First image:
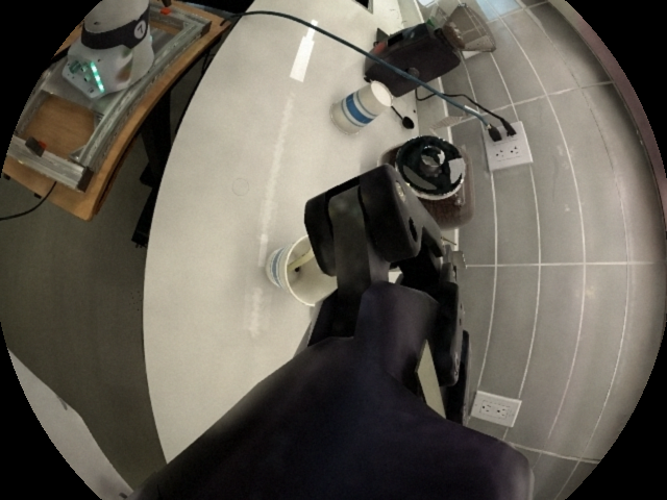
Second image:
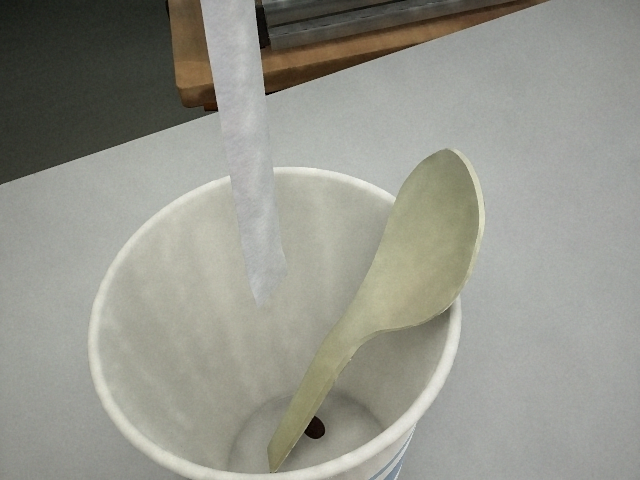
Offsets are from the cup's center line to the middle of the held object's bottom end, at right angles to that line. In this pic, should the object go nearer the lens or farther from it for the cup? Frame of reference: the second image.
Nearer
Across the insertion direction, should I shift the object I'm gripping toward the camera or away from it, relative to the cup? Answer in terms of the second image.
I should shift it toward the camera.
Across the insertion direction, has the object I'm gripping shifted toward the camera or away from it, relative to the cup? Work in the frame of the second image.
It has shifted away from the camera.
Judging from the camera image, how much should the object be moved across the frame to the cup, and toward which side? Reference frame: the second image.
0.6 mm toward the left
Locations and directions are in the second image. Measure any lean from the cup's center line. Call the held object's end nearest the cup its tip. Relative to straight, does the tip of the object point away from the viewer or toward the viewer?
toward
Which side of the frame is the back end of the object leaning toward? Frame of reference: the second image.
Right
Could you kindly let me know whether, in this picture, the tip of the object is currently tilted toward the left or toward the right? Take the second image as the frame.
The tip is tilted toward the left.
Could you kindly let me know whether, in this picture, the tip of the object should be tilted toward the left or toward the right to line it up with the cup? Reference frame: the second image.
The tip should be tilted toward the right.
